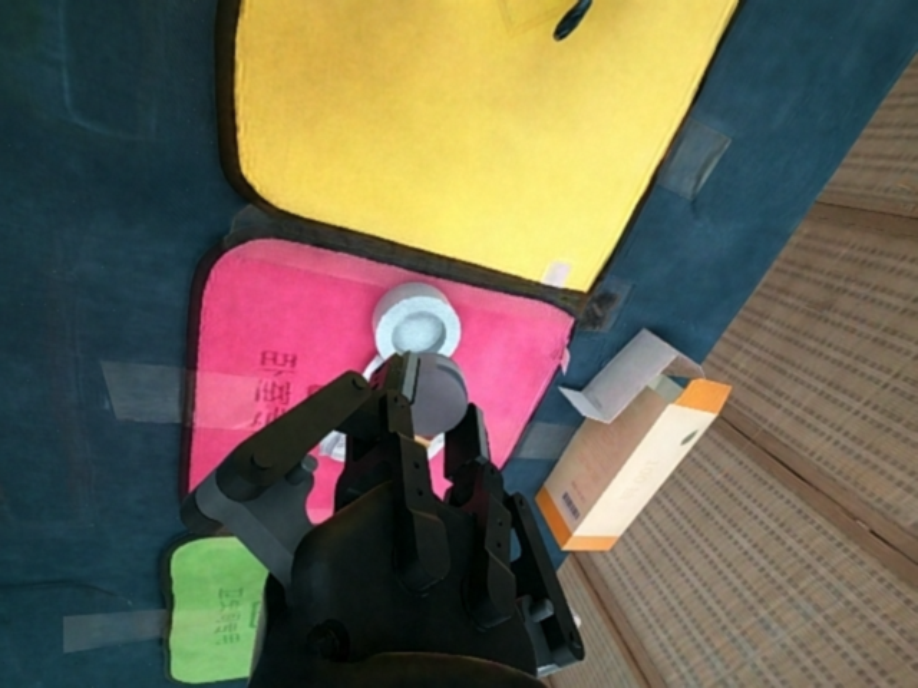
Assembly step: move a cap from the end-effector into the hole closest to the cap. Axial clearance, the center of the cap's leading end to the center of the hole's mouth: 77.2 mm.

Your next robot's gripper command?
Tilt the cap's back end 8° to the right and 9° away from the viewer, pivoting on its leading end. Shift the cap 5.3 mm to the right and 15.8 mm away from the viewer. Then guide it straight in.

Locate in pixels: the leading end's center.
(428,384)

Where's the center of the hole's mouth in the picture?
(419,336)

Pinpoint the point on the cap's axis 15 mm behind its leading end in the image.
(429,399)

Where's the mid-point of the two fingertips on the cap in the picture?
(432,397)

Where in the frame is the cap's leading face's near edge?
(417,353)

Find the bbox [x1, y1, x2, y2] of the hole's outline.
[391, 311, 446, 360]

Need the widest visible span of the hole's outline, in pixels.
56

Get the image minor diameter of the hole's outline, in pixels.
47

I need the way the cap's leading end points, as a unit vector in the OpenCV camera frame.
[-0.11, -0.41, 0.91]

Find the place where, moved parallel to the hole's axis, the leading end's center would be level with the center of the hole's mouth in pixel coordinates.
(405,321)
